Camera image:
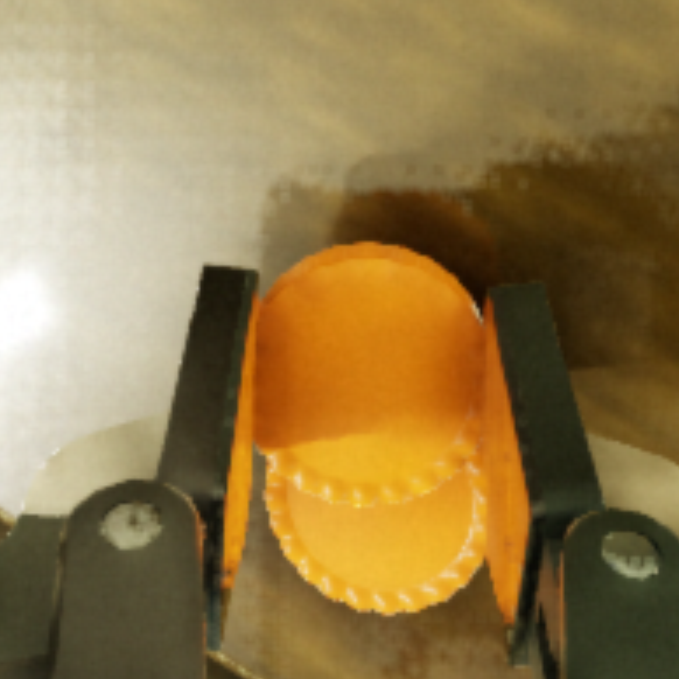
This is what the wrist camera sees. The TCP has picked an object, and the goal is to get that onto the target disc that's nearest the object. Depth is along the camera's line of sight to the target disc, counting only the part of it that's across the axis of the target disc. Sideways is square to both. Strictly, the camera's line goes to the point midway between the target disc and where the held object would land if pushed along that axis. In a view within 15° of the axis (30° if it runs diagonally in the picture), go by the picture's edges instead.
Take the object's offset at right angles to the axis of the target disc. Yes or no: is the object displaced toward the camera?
Yes
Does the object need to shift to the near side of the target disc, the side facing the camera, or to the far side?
far
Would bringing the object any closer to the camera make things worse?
Yes
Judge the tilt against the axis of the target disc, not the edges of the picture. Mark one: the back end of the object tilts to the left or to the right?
right
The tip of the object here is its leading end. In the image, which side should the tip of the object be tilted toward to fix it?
Right
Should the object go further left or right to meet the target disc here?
right
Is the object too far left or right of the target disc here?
left
